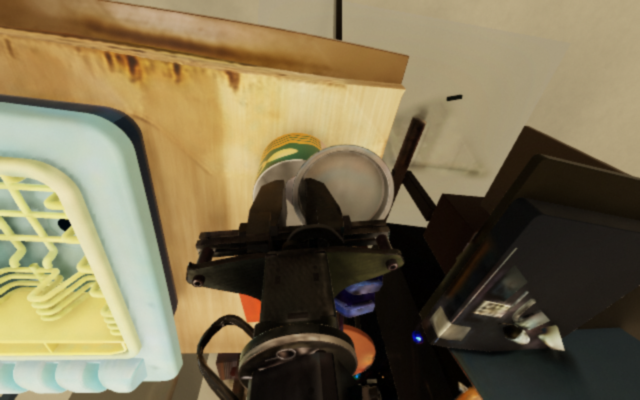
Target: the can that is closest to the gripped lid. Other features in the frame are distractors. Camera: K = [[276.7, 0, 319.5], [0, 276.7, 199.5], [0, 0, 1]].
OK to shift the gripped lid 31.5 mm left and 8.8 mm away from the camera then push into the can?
Not yet. Swing the gripped lid's tail end 13° away from the camera, pivoting on its leading end. Then make that move, and slide it straight in.
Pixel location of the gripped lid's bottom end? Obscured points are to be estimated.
(341,191)
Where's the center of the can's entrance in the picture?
(297,199)
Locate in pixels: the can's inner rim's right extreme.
(340,194)
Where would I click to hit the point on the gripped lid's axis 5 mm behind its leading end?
(343,194)
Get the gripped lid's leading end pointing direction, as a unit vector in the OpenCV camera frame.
[-0.07, -0.35, 0.93]
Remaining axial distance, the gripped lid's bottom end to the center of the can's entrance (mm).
10.7 mm
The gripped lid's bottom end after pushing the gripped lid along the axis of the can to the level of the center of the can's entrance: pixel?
(339,183)
